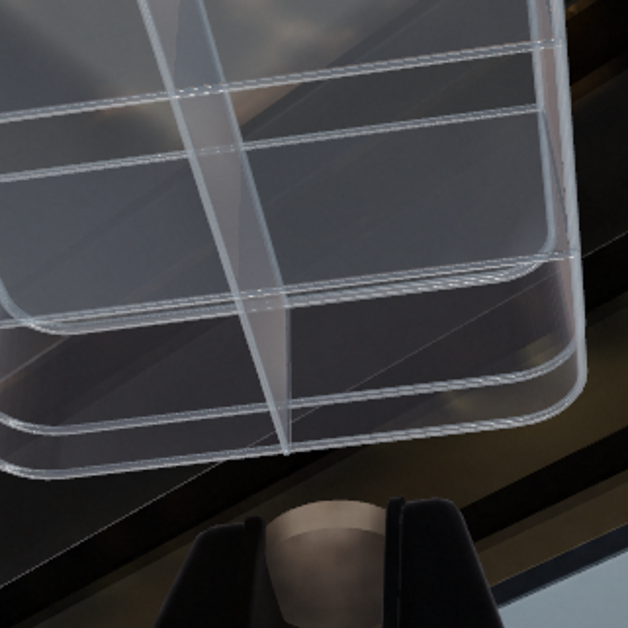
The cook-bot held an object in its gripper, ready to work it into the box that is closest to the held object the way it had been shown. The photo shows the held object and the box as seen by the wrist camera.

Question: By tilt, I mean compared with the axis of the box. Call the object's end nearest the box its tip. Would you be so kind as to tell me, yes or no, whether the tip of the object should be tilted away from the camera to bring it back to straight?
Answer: No
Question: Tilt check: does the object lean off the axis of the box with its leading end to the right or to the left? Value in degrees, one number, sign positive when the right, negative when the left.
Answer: 0
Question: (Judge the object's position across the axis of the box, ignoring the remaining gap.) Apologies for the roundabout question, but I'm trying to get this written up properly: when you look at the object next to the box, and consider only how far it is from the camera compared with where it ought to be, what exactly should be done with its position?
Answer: Move it closer to the camera
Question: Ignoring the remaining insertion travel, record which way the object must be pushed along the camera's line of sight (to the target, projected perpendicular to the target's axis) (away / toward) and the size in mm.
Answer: Toward, 4.3 mm
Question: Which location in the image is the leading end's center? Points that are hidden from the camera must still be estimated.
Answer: (336, 540)
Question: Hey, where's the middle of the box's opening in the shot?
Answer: (385, 179)
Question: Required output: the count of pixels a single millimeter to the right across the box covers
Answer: 11.8
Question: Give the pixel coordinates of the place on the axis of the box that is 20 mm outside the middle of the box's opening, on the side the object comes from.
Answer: (397, 365)
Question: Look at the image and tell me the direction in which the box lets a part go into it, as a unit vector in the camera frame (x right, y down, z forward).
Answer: [-0.04, -0.74, 0.67]
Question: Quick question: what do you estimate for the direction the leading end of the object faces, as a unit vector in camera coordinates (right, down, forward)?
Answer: [-0.03, -0.66, 0.75]
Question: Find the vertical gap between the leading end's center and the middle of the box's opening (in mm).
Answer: 32.4
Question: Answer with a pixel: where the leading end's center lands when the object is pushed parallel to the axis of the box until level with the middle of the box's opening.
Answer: (326, 217)
